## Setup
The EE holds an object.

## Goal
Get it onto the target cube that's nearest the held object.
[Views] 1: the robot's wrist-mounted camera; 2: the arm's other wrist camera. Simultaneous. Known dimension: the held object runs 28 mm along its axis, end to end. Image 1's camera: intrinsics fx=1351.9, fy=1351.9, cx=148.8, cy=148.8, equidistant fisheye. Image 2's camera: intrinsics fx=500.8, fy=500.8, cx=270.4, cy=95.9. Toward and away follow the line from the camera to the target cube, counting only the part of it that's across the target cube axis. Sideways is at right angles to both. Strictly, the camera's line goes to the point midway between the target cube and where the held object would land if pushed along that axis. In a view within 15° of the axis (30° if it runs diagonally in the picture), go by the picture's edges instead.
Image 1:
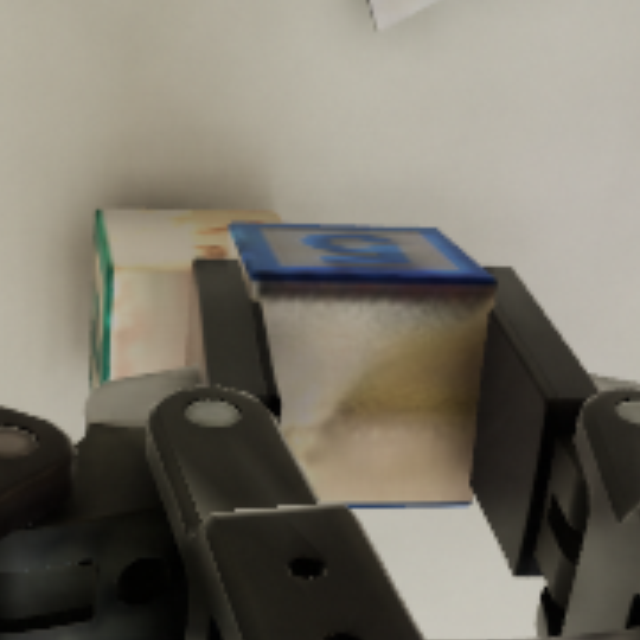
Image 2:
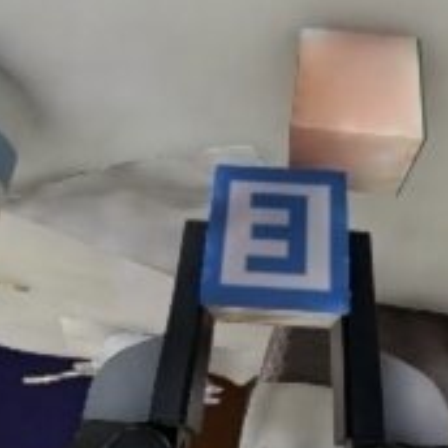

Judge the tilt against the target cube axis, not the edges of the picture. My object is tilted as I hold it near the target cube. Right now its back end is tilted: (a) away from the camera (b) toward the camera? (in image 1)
b

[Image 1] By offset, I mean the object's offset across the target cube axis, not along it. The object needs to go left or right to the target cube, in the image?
Left

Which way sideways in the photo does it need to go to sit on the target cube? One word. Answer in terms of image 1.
left

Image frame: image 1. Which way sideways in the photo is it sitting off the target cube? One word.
right
